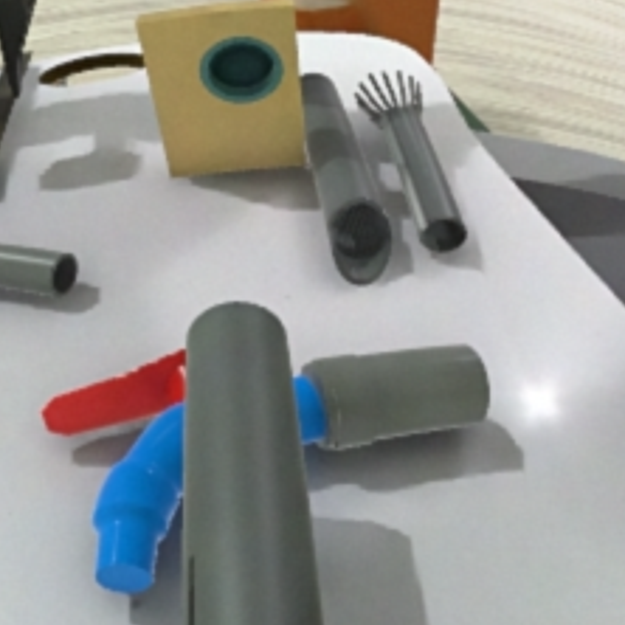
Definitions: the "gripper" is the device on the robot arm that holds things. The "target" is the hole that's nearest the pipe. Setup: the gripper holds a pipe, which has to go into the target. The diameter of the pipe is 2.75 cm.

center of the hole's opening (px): (241, 70)
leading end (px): (236, 341)
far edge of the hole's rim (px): (242, 97)
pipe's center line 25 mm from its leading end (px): (239, 395)
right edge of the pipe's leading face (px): (287, 339)
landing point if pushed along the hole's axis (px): (232, 87)

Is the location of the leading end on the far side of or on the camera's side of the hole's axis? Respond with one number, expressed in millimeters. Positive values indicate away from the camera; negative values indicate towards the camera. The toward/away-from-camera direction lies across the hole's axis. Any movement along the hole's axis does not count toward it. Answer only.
+10

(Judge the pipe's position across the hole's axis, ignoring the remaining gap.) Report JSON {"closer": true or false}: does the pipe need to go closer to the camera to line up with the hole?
{"closer": true}

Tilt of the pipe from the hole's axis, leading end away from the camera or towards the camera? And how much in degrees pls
5.0 degrees away

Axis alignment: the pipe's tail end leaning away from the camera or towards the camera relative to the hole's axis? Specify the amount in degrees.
5.0 degrees towards
